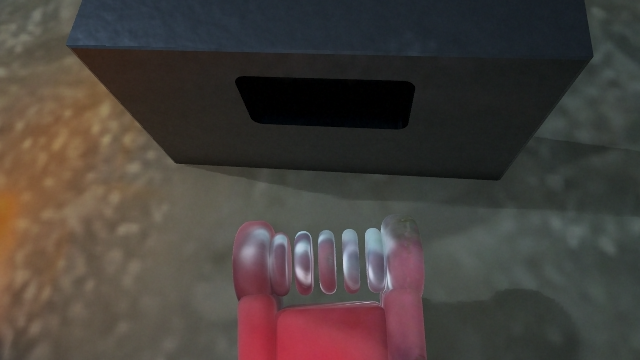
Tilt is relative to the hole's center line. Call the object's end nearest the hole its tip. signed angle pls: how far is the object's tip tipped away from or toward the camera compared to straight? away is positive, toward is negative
-11°

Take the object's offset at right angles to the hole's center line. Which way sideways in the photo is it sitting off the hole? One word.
right

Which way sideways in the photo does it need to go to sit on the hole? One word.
left

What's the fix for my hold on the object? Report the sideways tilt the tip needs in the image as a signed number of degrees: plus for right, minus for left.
8°
